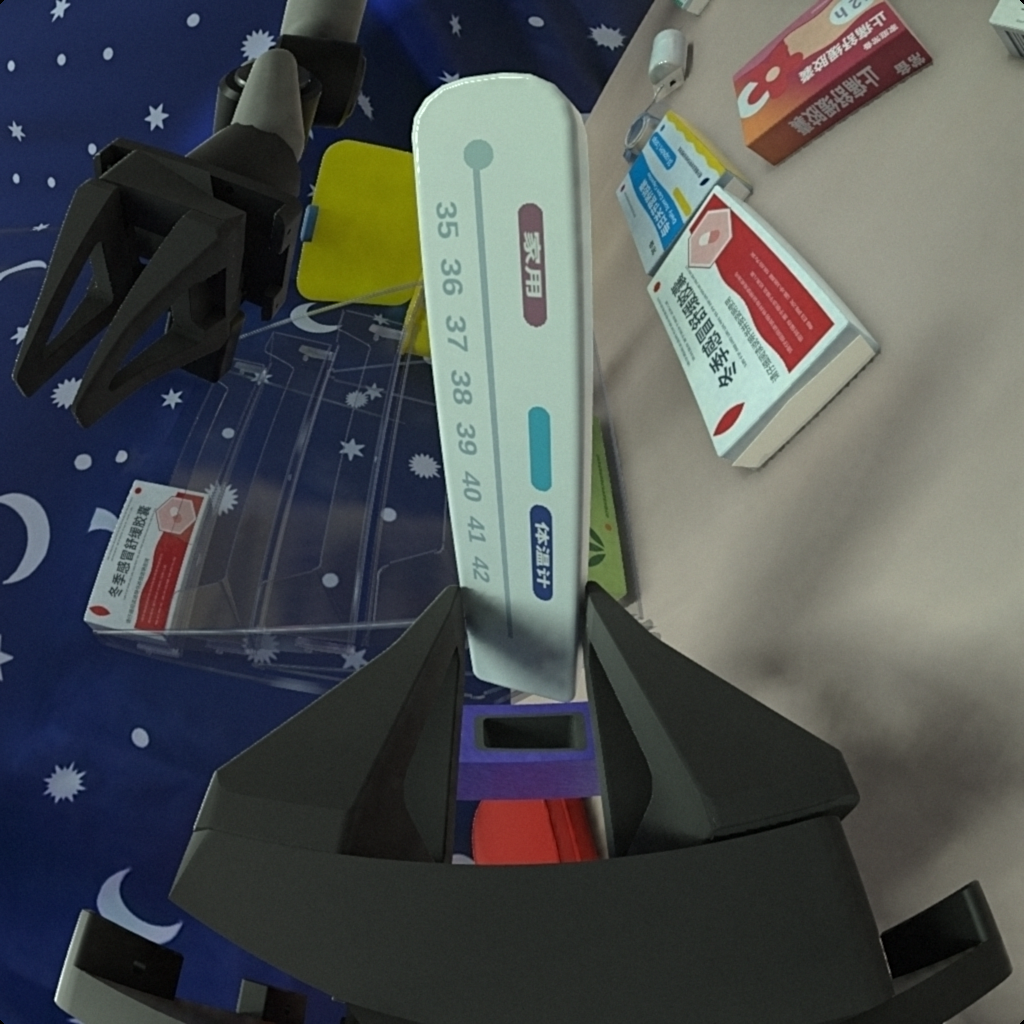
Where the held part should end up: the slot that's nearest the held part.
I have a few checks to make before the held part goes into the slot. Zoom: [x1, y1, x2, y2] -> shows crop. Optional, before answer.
[190, 260, 770, 840]
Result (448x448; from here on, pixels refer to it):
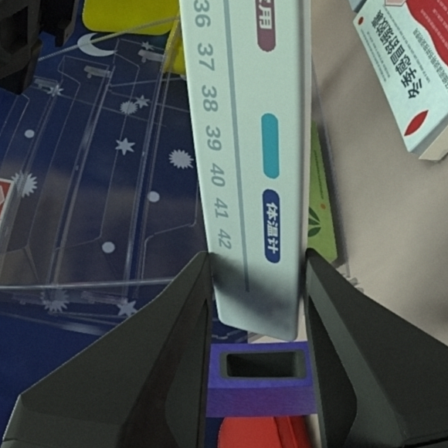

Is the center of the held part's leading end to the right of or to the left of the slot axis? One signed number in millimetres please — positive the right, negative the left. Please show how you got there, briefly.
Leading end at (260, 326), slot at (262, 365)
Gap along the axis ≈ 28.7 mm
Pushed straight in, it lands at (262, 355)
Its miss has a component of 0.7 px to the right
Scale that way ≈ 2.4 px/mm
Offset = 0.7 / 2.4 = 0.3 mm
=> 0.3

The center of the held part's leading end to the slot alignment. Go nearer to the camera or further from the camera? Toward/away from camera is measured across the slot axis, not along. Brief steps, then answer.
Leading end at (260, 326), slot at (262, 365)
Gap along the axis ≈ 28.7 mm
Pushed straight in, it lands at (262, 355)
Its miss has a component of 10.3 px further from the camera
Scale that way ≈ 2.18 px/mm
Offset = 10.3 / 2.18 = 4.7 mm
=> Nearer

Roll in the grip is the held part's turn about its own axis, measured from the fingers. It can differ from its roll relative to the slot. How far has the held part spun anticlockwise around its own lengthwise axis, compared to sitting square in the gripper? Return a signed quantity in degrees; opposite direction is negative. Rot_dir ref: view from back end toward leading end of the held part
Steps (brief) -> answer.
Across its leading end, its midline runs from (225, 318) to (298, 333)
Square in the fingers, that would run from (222, 327) to (299, 324)
So it's rolled about 19° clockwise
=> -19

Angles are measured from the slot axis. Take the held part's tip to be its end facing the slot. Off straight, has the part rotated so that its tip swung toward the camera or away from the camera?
Toward the camera

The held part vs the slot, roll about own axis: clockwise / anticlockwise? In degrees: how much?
Clockwise, 19°

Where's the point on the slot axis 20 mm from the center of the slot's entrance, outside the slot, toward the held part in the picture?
(261, 347)

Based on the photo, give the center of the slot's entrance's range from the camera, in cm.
16.4 cm

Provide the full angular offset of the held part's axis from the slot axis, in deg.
15°

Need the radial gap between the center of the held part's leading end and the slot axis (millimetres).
4.8 mm
